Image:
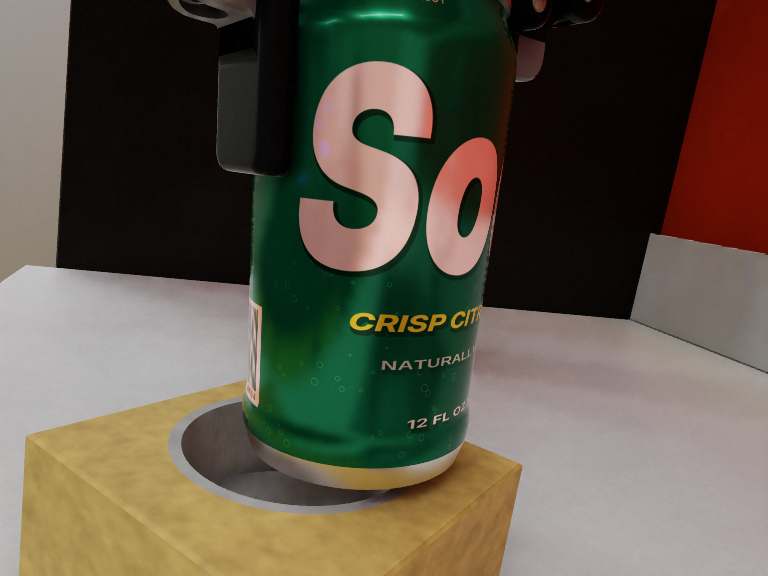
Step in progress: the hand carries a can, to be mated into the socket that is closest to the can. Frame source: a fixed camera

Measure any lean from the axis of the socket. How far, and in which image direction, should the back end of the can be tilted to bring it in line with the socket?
4° to the right
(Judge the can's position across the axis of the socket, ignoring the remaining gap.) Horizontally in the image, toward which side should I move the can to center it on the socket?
The left.
